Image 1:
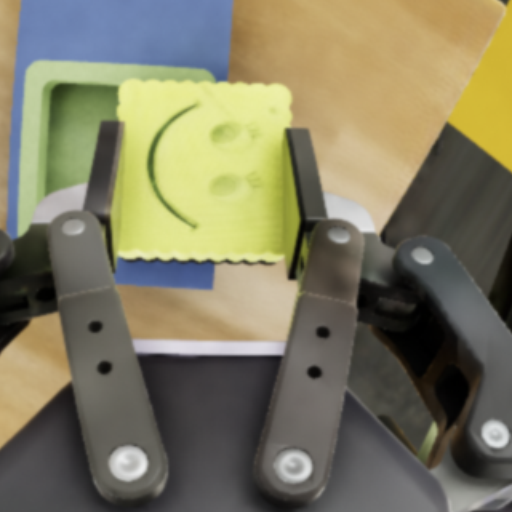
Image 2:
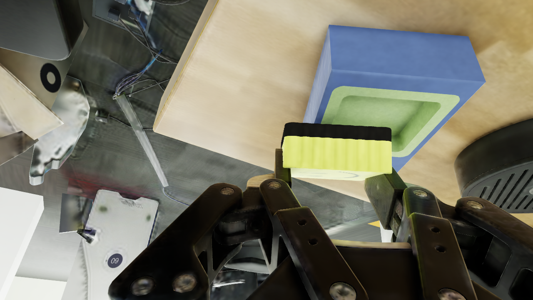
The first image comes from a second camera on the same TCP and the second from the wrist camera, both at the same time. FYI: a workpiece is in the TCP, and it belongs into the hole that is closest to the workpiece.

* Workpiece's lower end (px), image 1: [201, 183]
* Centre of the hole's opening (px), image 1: [113, 160]
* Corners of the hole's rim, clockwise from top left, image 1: [42, 79], [196, 87], [186, 242], [35, 232]
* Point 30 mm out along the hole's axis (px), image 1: [101, 165]
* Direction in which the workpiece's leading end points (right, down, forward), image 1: [-0.05, 0.25, 0.97]
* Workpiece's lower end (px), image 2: [329, 135]
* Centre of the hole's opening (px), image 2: [376, 127]
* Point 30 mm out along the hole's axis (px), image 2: [382, 174]
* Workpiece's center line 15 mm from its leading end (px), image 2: [328, 163]
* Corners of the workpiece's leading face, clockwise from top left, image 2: [285, 121], [394, 126], [361, 146], [280, 142]
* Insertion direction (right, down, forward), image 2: [0.06, -0.87, 0.50]
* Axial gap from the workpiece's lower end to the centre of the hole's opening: 11.6 mm
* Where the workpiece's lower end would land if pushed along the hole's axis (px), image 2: [328, 118]
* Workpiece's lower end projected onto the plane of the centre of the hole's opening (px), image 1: [200, 180]
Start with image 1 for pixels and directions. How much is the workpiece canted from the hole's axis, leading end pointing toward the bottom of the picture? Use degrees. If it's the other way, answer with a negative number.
20
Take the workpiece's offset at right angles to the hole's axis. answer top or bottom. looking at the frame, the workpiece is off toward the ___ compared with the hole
bottom
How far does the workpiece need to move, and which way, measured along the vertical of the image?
6.6 mm toward the top
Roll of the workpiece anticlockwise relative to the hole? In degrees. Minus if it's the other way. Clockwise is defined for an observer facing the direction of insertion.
2
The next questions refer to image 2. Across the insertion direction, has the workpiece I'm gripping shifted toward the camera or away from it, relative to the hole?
It has shifted toward the camera.
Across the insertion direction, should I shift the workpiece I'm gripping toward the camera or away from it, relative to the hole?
I should shift it away from the camera.
